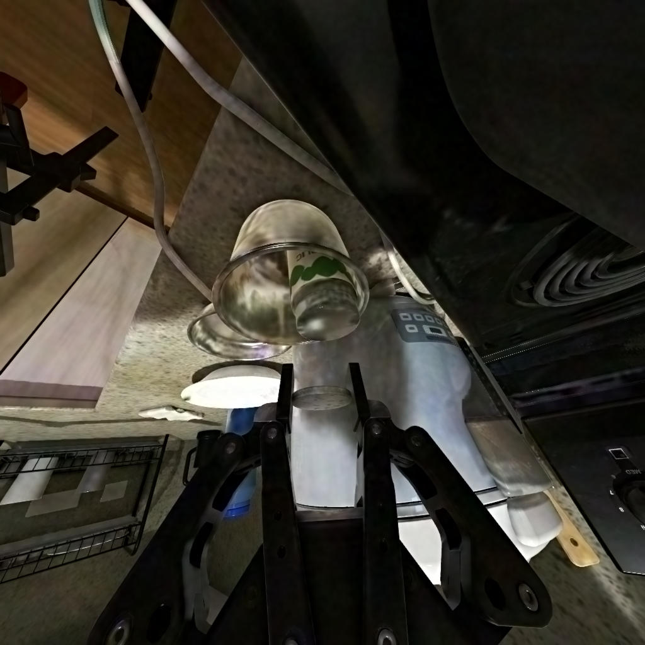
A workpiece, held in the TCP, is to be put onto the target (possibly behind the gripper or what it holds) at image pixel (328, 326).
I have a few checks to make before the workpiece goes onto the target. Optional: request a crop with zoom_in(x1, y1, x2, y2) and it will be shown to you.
zoom_in(250, 290, 420, 460)
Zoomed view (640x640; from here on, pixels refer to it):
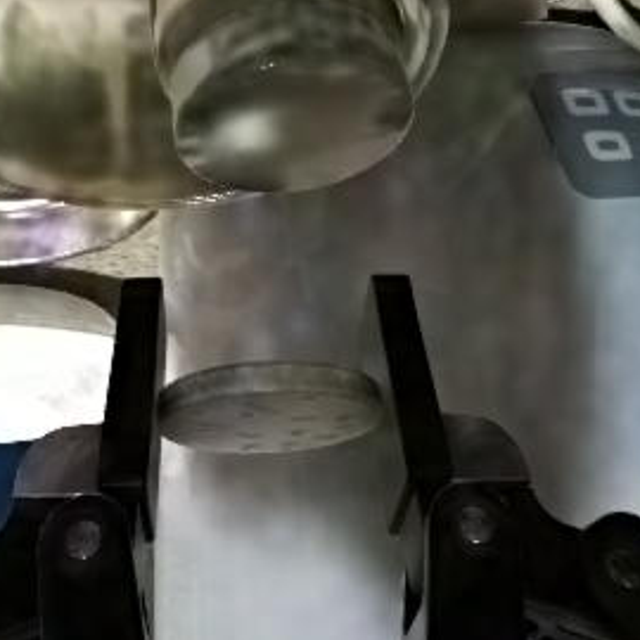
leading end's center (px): [268, 396]
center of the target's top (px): [296, 137]
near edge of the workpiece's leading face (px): [258, 358]
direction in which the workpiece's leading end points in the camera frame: [-0.05, -0.80, 0.59]
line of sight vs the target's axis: 58°
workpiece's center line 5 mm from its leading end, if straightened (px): [272, 426]
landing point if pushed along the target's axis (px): [246, 218]
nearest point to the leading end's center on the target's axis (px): [332, 337]
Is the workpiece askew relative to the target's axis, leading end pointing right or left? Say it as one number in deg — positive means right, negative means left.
4
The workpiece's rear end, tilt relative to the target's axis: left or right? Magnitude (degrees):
left, 4°
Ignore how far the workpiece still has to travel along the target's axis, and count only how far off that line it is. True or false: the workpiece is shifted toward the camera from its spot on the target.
False
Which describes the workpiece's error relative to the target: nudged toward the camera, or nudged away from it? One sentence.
It's nudged away from the camera.
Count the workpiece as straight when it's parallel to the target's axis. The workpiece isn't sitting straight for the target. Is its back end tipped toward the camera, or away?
Toward
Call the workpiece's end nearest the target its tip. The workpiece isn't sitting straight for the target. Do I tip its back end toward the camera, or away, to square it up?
Away
